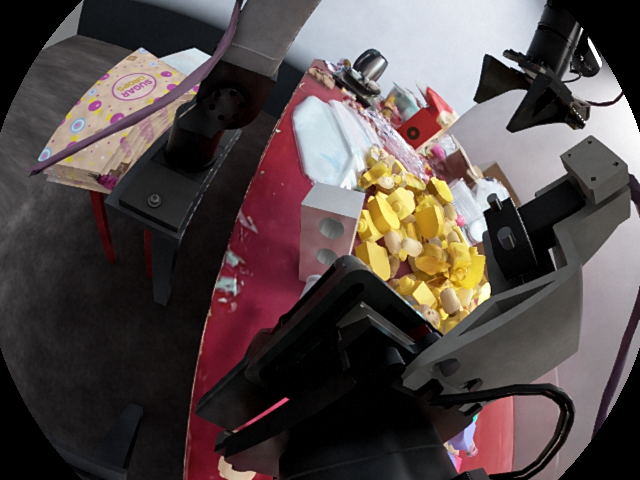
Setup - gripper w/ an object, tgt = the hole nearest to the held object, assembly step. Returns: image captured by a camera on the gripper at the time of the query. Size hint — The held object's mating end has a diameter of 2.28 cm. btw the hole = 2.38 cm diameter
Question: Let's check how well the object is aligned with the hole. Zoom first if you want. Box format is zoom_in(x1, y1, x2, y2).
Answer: zoom_in(280, 210, 380, 310)
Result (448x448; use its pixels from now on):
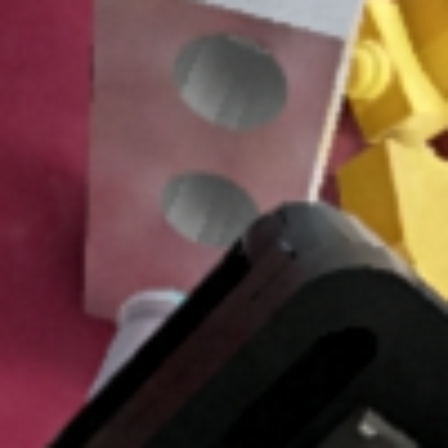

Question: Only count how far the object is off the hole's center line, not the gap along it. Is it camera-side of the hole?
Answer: Yes.
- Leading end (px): (178, 325)
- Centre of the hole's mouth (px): (210, 211)
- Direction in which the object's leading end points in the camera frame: [0.31, -0.63, 0.71]
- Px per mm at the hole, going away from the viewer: 3.0
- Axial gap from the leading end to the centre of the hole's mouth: 37 mm
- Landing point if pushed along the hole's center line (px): (229, 198)
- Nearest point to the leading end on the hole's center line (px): (158, 336)
